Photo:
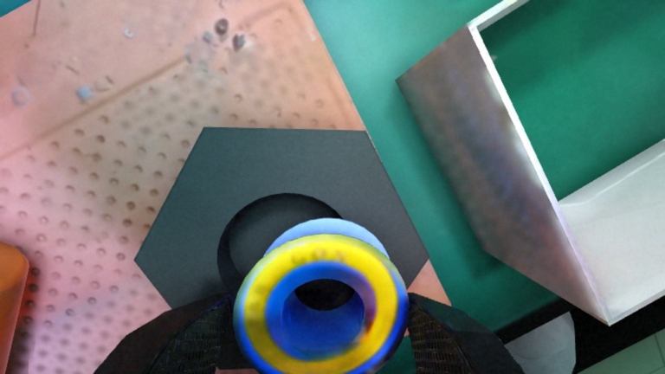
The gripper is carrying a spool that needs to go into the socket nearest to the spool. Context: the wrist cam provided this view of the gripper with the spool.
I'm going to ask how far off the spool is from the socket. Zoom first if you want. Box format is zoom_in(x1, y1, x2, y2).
zoom_in(190, 44, 520, 374)
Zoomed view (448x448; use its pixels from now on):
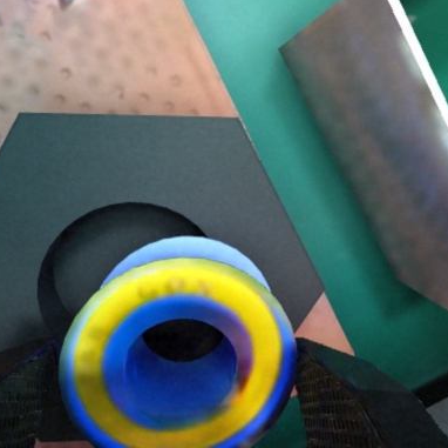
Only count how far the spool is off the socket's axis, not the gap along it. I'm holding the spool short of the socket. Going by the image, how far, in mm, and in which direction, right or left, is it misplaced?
12.4 mm, right
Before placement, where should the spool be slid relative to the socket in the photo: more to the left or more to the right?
It should be slid more to the left.
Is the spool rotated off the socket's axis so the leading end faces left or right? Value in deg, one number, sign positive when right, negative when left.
0
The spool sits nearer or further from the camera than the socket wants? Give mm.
Further, 6.7 mm.
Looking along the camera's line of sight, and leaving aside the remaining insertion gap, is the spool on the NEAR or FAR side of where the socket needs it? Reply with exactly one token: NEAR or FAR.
FAR
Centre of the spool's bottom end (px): [184, 322]
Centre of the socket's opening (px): [132, 292]
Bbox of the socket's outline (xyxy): [37, 202, 224, 373]
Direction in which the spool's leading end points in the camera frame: [-0.07, -0.18, 0.98]
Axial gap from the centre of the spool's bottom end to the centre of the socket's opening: 1.7 mm
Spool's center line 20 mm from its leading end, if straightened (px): [189, 377]
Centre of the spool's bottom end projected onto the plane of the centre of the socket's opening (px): [183, 318]
